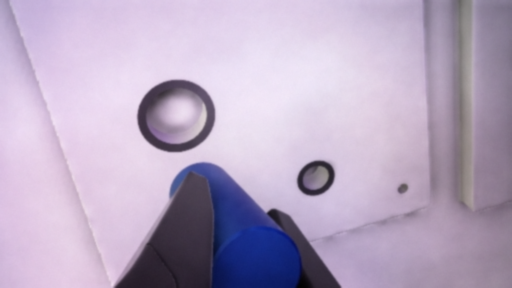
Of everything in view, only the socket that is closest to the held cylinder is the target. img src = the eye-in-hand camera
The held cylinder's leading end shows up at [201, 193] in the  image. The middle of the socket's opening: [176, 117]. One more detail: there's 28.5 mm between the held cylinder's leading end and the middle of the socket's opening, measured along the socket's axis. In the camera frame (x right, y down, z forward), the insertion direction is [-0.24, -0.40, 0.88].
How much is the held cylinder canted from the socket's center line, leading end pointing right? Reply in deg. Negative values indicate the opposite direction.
-6
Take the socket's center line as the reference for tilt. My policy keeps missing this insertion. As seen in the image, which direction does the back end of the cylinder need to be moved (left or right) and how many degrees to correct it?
Left, 6 degrees
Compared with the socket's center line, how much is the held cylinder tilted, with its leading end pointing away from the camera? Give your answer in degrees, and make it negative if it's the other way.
12
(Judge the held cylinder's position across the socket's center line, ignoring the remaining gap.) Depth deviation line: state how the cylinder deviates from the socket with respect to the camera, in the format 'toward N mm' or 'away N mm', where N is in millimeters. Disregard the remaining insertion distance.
away 9.8 mm
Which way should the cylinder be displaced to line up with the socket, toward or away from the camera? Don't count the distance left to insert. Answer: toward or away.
toward
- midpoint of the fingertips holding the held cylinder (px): [218, 207]
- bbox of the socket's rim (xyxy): [146, 88, 206, 144]
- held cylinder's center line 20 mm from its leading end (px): [219, 218]
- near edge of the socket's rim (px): [167, 89]
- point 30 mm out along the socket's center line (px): [191, 162]
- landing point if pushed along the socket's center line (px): [186, 146]
